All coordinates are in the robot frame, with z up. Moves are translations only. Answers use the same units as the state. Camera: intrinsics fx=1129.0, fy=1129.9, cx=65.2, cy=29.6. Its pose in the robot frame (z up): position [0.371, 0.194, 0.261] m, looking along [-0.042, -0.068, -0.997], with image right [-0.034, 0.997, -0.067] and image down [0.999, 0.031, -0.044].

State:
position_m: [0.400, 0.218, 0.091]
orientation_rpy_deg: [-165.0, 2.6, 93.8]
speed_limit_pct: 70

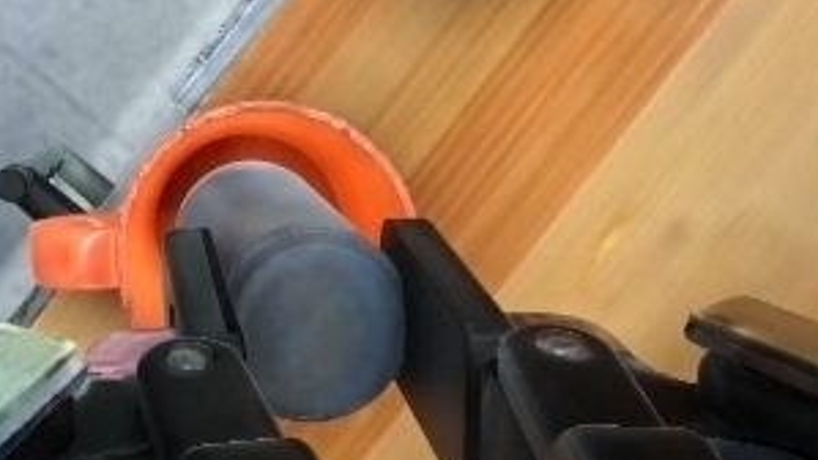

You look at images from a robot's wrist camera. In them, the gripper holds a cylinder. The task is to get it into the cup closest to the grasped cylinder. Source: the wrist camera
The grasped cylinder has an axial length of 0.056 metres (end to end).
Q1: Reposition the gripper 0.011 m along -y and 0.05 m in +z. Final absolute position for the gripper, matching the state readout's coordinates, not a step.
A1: [0.400, 0.207, 0.141]
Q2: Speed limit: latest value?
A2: 70%
